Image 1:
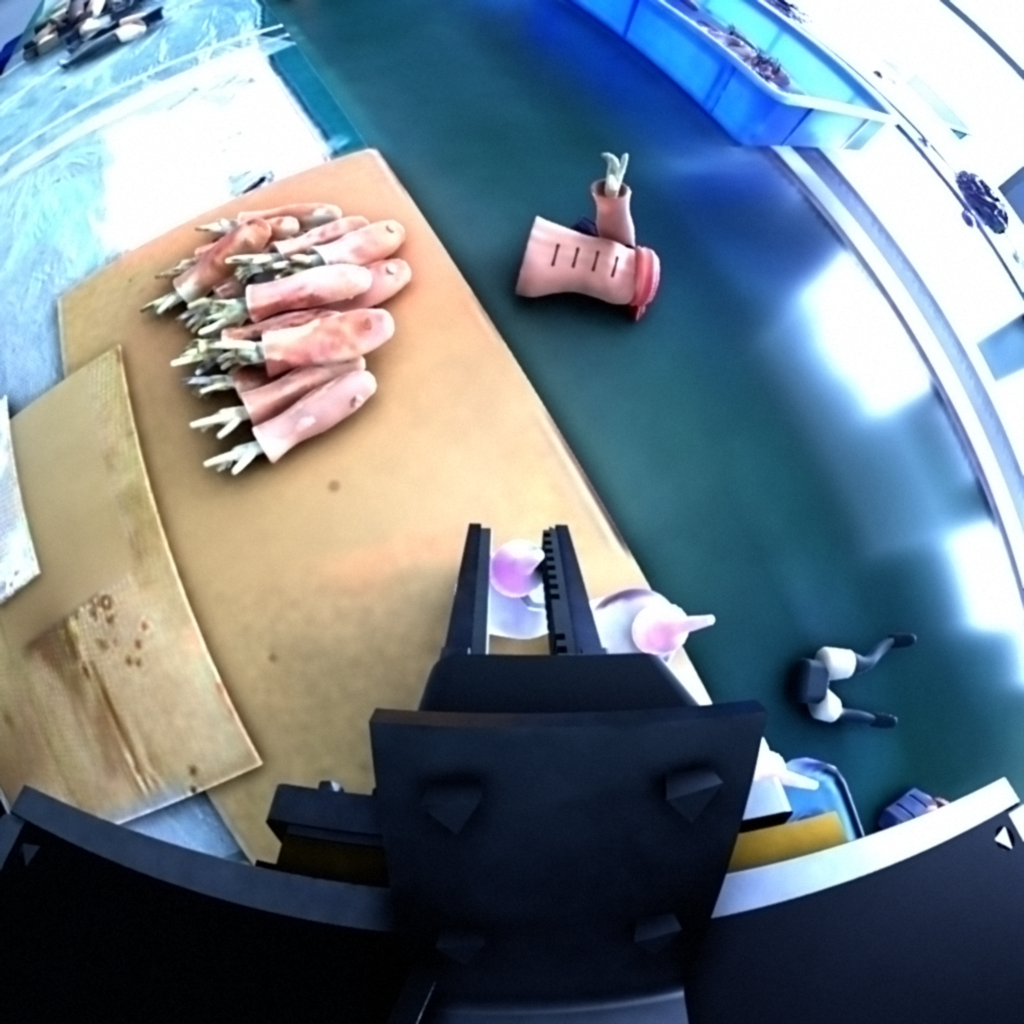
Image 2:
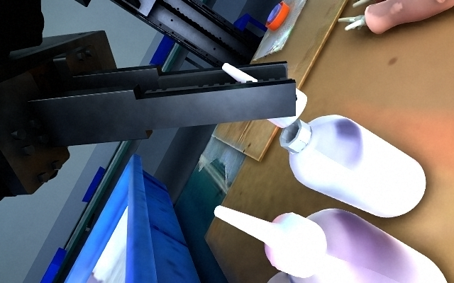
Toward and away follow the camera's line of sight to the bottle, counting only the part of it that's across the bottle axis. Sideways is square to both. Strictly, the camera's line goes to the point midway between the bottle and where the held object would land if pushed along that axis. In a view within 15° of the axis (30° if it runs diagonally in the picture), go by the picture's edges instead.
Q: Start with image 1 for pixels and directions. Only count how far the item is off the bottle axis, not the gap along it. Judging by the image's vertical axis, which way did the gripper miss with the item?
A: Up

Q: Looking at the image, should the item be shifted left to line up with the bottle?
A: No
